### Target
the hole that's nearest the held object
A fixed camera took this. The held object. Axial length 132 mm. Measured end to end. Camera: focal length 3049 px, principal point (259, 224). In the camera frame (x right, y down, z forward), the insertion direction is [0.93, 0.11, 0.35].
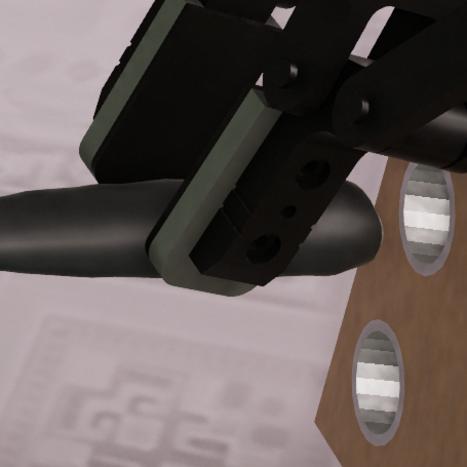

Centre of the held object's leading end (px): (367, 223)
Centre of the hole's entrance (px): (426, 212)
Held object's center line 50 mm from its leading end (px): (123, 228)
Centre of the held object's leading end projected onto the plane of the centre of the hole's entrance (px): (426, 230)
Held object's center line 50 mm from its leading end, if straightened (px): (105, 190)
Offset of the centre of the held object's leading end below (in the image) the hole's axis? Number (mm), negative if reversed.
3.2
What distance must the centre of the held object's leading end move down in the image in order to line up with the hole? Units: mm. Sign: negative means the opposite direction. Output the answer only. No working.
-3.2
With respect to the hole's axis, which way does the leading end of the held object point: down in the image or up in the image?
Up
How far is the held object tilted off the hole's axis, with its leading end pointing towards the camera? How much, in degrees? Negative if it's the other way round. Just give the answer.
-11
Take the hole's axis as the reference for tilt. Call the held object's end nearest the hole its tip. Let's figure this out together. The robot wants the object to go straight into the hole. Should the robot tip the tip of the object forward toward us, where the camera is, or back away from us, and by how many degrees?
Forward toward us, 11 degrees.
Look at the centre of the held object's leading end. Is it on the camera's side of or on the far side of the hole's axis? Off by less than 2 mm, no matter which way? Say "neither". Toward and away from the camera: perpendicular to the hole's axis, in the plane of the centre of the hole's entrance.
neither
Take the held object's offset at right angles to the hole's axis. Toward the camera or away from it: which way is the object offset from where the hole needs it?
Toward
